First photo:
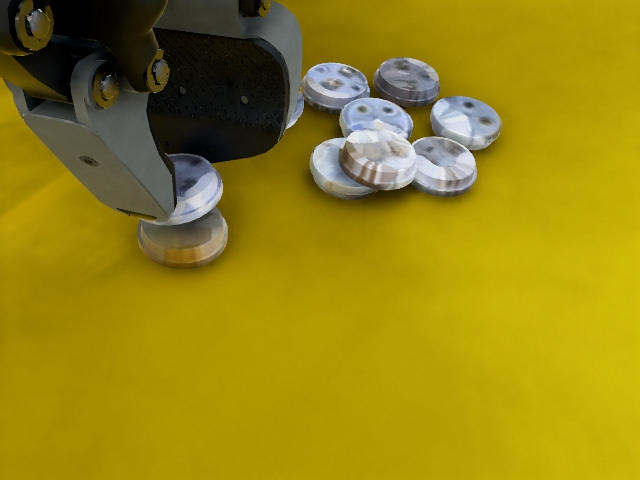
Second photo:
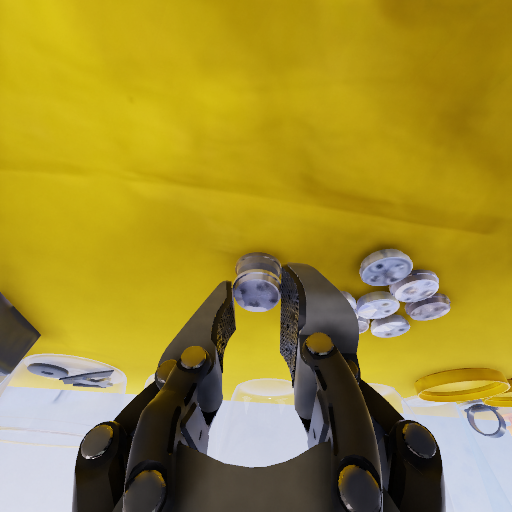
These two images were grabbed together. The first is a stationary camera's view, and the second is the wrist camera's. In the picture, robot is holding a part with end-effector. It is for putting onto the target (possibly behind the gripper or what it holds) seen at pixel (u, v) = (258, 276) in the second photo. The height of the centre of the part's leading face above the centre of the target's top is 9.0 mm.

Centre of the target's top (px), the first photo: [182, 221]
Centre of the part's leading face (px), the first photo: [177, 196]
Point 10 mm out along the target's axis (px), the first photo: [182, 195]
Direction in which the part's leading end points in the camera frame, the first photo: [0.08, 0.74, 0.66]
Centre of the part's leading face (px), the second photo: [257, 287]
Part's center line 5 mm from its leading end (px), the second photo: [257, 294]
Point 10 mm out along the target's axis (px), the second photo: [257, 291]
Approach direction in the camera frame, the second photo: [0.02, -0.74, 0.67]
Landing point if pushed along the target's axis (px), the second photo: [257, 274]
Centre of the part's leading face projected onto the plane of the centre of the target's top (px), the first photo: [177, 219]

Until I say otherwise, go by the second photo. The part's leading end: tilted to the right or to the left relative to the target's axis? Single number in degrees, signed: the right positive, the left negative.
1

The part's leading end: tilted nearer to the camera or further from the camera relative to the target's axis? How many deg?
12° further

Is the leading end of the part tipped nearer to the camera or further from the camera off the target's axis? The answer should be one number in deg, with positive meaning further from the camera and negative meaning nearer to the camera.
12

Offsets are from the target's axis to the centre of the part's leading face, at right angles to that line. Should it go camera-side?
No.

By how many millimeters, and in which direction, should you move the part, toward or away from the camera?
2 mm away from the camera

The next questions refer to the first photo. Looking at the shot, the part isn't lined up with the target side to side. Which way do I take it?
Right

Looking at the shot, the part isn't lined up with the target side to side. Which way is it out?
Left
